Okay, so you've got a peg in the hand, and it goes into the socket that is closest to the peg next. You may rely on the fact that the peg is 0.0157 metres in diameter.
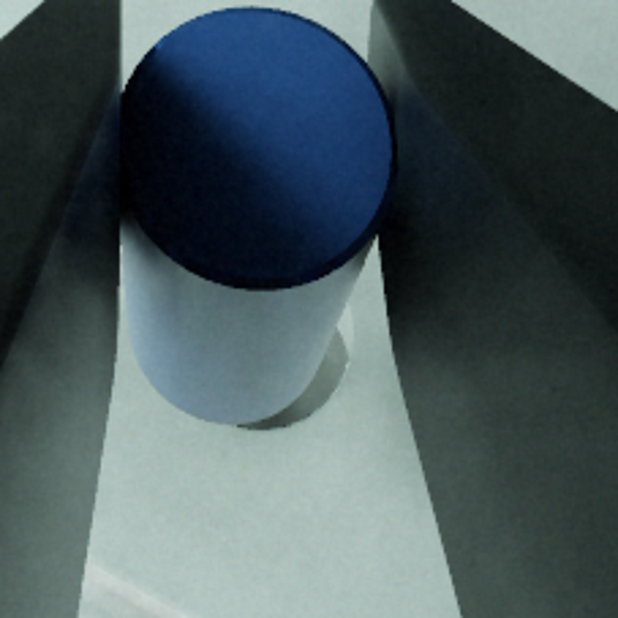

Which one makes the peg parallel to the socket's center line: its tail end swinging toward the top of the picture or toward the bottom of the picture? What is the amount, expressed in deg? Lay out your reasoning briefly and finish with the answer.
Lower end at [226, 317]
30 mm back along its center line: [242, 224]
If it were straight, that would be at [204, 189]
The difference has a component of 35.8 px toward the bottom of the picture
At about 15.38 px/mm, that's 35.8 / 15.38 = 2.3 mm
Its tail end leans asin(2.3 / 30) = 4° that way, so its lower end points toward the top of the picture
Final answer: Up, 4°
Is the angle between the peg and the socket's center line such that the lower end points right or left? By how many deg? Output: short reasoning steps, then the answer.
Lower end at [226, 317]
30 mm back along its center line: [242, 224]
If it were straight, that would be at [204, 189]
The difference has a component of 35.5 px right
At about 15.49 px/mm, that's 35.5 / 15.49 = 2.3 mm
Its tail end leans asin(2.3 / 30) = 4° that way, so its lower end points left
Final answer: Left, 4°
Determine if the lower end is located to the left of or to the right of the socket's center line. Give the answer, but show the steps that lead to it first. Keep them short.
Lower end at [226, 317], socket at [258, 330]
Gap along the axis ≈ 24.7 mm
Pushed straight in, it lands at [240, 394]
Its miss has a component of 22.2 px left
Scale that way ≈ 11.01 px/mm
Offset = 22.2 / 11.01 = 2.0 mm
Final answer: Left
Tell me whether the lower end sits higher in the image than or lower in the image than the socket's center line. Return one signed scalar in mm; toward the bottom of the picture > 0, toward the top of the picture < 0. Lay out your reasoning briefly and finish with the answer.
Lower end at [226, 317], socket at [258, 330]
Gap along the axis ≈ 24.7 mm
Pushed straight in, it lands at [240, 394]
Its miss has a component of 62.5 px toward the bottom of the picture
Scale that way ≈ 11.5 px/mm
Offset = 62.5 / 11.5 = 5.4 mm
Final answer: 5.4
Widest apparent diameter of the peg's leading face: 211 px
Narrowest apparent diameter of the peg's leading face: 198 px
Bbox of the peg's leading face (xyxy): [128, 217, 326, 424]
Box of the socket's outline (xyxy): [167, 239, 351, 428]
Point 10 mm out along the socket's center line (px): [254, 299]
